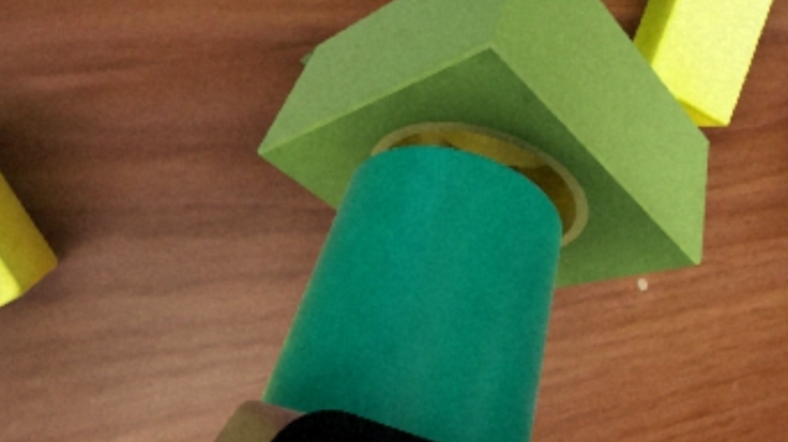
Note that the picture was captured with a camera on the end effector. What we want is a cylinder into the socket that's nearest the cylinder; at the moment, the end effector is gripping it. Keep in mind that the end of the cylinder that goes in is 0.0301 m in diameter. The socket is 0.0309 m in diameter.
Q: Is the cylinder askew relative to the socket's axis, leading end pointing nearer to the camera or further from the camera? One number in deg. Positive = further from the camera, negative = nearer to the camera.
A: 1

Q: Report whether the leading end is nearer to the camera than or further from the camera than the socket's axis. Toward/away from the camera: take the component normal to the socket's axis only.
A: Nearer

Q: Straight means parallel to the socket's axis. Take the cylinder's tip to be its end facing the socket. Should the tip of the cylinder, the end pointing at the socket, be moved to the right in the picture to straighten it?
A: Yes
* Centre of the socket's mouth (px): (476, 196)
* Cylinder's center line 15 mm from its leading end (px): (427, 311)
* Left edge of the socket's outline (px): (379, 166)
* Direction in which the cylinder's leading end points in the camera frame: [0.18, -0.78, 0.60]
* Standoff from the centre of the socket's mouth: 8 mm
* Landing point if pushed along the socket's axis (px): (470, 167)
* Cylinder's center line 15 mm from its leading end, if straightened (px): (423, 310)
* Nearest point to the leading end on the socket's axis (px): (463, 239)
